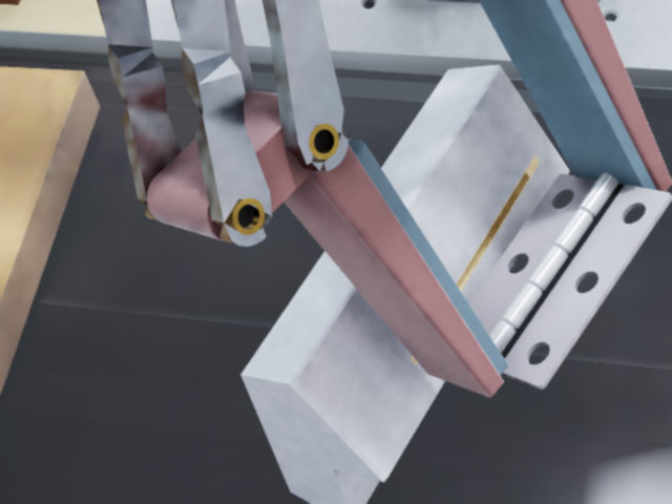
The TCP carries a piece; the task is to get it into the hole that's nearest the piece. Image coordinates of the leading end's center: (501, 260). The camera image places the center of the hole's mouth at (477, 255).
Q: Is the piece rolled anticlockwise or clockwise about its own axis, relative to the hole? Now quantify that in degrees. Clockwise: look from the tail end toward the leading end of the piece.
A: Anticlockwise, 4°
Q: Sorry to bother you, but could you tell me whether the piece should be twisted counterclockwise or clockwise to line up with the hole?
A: Clockwise
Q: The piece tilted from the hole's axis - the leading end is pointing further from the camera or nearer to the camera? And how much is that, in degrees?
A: Further, 8°
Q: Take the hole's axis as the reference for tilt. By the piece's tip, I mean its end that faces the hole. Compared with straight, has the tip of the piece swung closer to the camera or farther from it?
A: farther
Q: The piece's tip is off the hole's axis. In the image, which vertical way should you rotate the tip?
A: Down
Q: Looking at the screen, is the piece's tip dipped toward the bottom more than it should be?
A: No
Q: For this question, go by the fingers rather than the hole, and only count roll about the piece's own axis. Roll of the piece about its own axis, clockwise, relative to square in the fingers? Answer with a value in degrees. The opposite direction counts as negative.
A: -9
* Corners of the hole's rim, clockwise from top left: (525, 171), (529, 177), (426, 346), (422, 340)
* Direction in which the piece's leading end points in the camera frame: [-0.54, -0.17, 0.82]
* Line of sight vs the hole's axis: 48°
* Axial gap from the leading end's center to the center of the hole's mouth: 7 mm
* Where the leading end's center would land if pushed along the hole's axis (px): (479, 258)
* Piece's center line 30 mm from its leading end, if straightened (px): (613, 267)
